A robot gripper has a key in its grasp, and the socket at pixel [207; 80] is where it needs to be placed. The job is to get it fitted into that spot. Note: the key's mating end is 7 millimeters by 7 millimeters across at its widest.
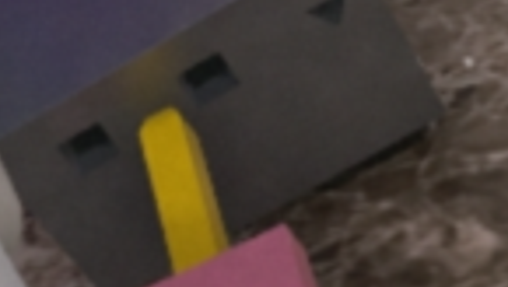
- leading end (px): [164, 120]
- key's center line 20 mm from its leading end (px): [190, 218]
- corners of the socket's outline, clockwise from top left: [174, 77], [218, 51], [240, 84], [197, 109]
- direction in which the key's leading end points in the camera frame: [-0.17, -0.74, 0.65]
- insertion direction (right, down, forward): [-0.20, -0.62, 0.76]
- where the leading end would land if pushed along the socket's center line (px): [159, 107]
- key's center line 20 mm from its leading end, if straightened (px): [194, 201]
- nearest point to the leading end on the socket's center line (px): [213, 94]

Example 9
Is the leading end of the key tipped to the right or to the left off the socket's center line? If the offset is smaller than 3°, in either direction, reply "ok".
right

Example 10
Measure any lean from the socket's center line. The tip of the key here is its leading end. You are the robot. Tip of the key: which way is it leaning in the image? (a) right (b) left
a

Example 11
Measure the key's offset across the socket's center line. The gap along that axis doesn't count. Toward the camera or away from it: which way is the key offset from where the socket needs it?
Away

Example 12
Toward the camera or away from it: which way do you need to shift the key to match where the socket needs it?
Toward

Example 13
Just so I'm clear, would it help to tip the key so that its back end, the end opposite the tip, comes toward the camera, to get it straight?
Yes

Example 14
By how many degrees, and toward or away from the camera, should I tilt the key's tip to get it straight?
8.8 degrees, away from the camera.
